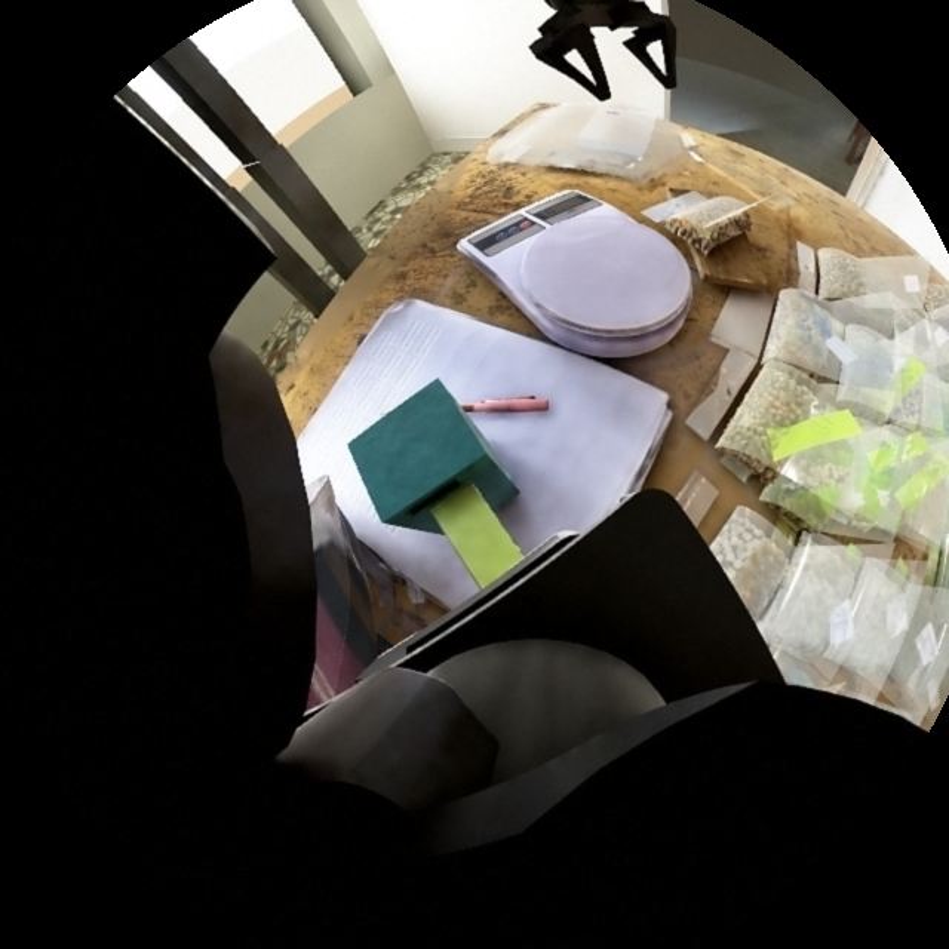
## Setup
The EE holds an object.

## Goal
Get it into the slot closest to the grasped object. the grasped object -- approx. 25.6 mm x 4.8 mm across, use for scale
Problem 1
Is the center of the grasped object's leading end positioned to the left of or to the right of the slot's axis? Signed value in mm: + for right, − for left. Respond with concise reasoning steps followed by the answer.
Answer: Leading end at (451, 496), slot at (432, 498)
Gap along the axis ≈ 2.2 mm
Pushed straight in, it lands at (449, 492)
Its miss has a component of 17.0 px right
Scale that way ≈ 1.98 px/mm
Offset = 17.0 / 1.98 = 8.6 mm
=> +8.6
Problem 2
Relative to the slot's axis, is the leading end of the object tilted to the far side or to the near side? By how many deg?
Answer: Far side, 6°
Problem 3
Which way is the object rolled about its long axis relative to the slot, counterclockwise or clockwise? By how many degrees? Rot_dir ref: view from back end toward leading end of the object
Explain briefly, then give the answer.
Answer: Across its leading end, its midline runs from (431, 511) to (471, 481)
Matched to the slot, that would run from (431, 511) to (470, 481)
So it's rolled about 1° clockwise
=> Clockwise, 1°
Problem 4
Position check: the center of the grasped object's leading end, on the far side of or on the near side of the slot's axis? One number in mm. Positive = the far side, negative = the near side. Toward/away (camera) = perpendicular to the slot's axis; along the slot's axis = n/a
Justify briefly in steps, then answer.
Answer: Leading end at (451, 496), slot at (432, 498)
Gap along the axis ≈ 2.2 mm
Pushed straight in, it lands at (449, 492)
Its miss has a component of 2.8 px to the far side
Scale that way ≈ 0.66 px/mm
Offset = 2.8 / 0.66 = 4.2 mm
=> +4.2
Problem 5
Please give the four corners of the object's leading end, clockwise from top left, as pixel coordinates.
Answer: (429, 510), (469, 479), (472, 482), (433, 512)
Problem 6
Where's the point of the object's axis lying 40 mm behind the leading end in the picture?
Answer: (494, 561)
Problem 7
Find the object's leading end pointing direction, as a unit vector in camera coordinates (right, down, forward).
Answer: [-0.53, -0.74, 0.43]
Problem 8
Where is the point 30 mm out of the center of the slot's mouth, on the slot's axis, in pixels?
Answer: (461, 550)
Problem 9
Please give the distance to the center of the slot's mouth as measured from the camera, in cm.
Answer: 18.0 cm
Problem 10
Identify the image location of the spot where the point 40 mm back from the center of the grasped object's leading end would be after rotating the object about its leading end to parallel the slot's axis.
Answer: (490, 565)
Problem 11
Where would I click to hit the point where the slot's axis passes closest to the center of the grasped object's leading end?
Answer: (434, 502)
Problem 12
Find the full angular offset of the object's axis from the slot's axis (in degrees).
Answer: 7°
